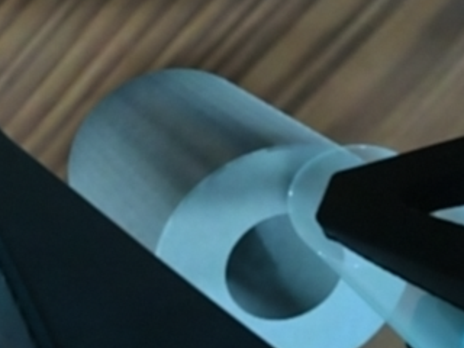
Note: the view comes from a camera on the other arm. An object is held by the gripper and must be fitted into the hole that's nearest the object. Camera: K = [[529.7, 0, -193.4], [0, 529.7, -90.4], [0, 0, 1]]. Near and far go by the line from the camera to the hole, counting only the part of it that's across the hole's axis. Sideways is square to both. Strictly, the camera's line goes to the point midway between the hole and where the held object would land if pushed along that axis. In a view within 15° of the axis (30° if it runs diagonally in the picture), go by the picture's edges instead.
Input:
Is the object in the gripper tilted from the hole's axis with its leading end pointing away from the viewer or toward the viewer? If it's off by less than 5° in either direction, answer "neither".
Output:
Away
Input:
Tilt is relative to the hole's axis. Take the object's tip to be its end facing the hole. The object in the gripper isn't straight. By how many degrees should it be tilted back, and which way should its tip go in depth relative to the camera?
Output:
12°, tip toward the camera
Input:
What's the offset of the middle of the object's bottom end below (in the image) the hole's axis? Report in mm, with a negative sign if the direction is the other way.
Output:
-23.1
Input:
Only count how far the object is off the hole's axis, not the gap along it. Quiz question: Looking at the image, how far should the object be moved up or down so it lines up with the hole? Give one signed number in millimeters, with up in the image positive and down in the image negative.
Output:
-23.1 mm
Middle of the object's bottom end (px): (361, 206)
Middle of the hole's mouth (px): (284, 267)
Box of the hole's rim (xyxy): [224, 212, 344, 320]
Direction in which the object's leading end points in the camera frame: [0.20, -0.08, 0.98]
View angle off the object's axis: 43°
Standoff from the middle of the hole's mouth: 8.6 mm
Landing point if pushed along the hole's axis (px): (324, 182)
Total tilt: 13°
